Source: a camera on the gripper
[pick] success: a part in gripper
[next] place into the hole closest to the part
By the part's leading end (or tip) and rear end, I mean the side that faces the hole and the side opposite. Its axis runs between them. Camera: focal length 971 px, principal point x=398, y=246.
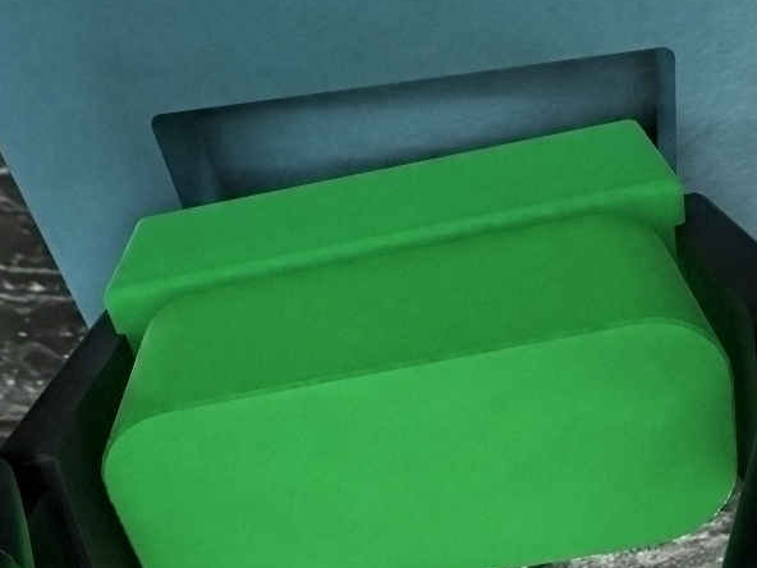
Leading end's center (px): x=407, y=275
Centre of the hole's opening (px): x=422, y=196
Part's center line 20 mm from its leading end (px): x=414, y=366
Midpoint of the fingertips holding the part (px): x=415, y=317
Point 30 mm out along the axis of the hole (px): x=412, y=350
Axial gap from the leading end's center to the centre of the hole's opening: 11 mm
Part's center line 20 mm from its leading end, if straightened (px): x=397, y=387
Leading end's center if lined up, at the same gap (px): x=419, y=245
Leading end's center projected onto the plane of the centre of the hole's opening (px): x=411, y=225
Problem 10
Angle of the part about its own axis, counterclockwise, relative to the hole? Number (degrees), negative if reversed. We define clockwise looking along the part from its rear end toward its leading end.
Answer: +1
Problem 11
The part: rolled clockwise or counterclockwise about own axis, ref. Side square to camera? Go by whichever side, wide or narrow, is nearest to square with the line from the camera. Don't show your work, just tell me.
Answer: Counterclockwise
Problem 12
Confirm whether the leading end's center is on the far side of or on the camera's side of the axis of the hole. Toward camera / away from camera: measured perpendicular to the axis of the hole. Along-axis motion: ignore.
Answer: Far side
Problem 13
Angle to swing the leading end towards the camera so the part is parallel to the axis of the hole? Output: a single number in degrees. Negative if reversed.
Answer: +9
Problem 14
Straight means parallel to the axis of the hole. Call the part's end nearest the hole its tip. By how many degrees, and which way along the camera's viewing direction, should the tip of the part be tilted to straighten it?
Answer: 9° toward the camera
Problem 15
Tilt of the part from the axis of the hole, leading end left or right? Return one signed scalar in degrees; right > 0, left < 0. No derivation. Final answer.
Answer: -5
